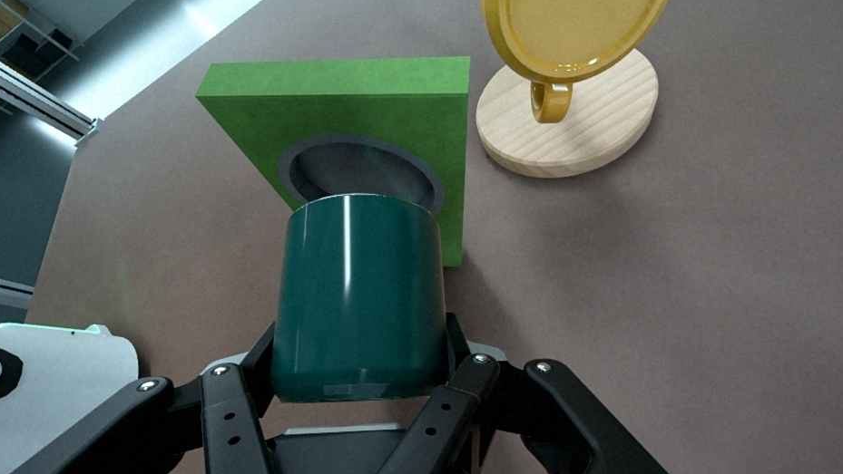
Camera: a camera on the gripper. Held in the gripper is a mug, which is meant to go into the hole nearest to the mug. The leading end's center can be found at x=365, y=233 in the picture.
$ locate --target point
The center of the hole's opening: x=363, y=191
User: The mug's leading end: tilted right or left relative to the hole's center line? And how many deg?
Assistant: Left, 8.4 deg
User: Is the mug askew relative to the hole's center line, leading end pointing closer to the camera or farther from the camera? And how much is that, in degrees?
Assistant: Farther, 3.0 deg
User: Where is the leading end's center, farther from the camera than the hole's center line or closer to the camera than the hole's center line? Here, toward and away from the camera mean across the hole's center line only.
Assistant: Closer
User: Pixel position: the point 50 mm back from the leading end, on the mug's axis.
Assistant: x=363, y=338
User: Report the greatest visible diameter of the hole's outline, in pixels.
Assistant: 149 px
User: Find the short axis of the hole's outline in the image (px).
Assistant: 77 px
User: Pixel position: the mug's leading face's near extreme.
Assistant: x=373, y=192
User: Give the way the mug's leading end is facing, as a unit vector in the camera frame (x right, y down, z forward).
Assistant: [-0.04, -0.90, 0.43]
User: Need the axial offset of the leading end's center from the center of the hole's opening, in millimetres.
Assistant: 27 mm
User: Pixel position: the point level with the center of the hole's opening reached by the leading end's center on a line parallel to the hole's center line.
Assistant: x=373, y=187
